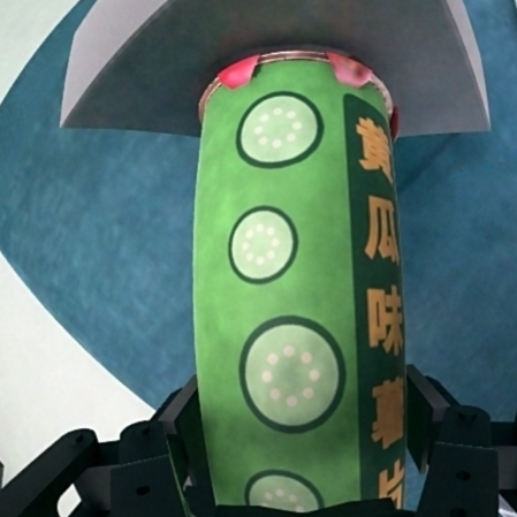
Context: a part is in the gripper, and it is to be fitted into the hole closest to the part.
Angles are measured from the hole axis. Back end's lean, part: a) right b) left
b
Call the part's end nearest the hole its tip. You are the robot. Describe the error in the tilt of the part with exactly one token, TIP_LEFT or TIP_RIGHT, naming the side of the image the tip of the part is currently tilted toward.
TIP_RIGHT
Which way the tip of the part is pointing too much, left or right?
It points too much to the right.
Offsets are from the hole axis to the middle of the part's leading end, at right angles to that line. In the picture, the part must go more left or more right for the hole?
More left
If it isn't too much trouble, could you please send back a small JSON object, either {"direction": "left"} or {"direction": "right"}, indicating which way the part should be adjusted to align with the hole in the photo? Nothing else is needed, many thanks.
{"direction": "left"}
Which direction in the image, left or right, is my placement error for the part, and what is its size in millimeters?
Right, 3.9 mm
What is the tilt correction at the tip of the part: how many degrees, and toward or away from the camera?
15° toward the camera
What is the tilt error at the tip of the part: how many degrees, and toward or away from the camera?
15° away from the camera
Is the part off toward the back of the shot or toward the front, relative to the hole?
Toward the front
